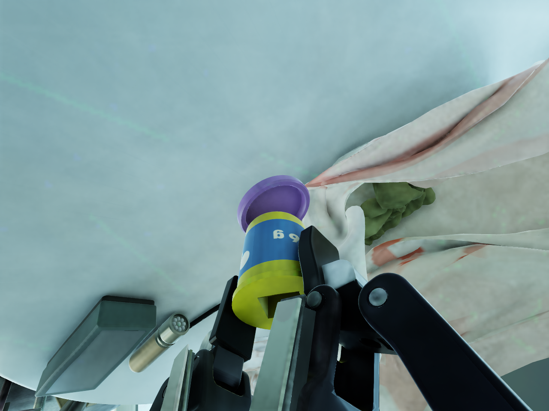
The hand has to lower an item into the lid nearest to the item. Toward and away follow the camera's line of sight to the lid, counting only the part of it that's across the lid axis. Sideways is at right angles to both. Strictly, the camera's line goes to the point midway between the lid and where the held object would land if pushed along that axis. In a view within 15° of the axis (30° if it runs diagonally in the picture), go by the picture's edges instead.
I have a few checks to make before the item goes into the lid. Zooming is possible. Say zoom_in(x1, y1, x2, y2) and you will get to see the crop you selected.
zoom_in(190, 160, 370, 340)
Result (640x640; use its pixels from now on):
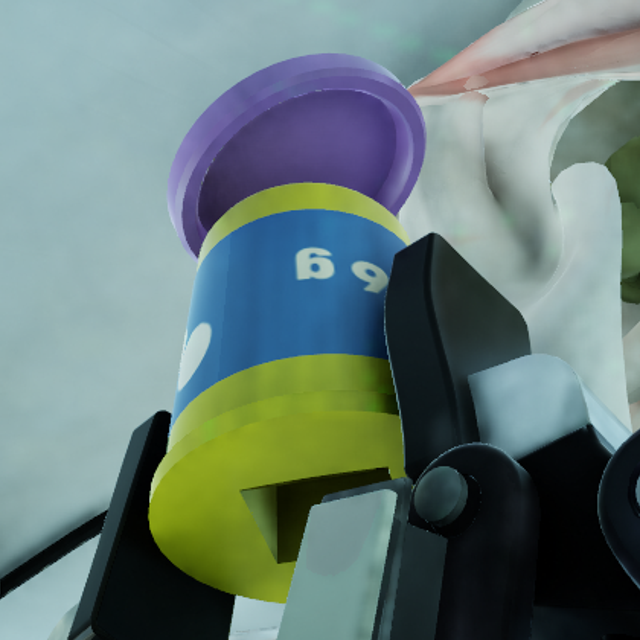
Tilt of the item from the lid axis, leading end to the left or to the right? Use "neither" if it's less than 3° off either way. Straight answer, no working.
right
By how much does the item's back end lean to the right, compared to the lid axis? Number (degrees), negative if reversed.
-18
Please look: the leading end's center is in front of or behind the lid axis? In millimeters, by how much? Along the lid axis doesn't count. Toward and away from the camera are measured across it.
1.9 mm behind
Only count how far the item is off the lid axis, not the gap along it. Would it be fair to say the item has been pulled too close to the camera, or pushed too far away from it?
pushed
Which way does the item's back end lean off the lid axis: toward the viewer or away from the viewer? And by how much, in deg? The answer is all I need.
12° toward
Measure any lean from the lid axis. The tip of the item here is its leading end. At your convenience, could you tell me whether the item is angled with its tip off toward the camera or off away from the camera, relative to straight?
Away
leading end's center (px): (305, 263)
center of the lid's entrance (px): (308, 188)
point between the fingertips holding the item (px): (312, 362)
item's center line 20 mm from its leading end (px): (310, 353)
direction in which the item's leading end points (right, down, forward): [-0.03, -0.61, 0.79]
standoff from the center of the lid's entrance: 13.2 mm
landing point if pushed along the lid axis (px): (278, 213)
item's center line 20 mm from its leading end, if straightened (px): (353, 351)
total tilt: 21°
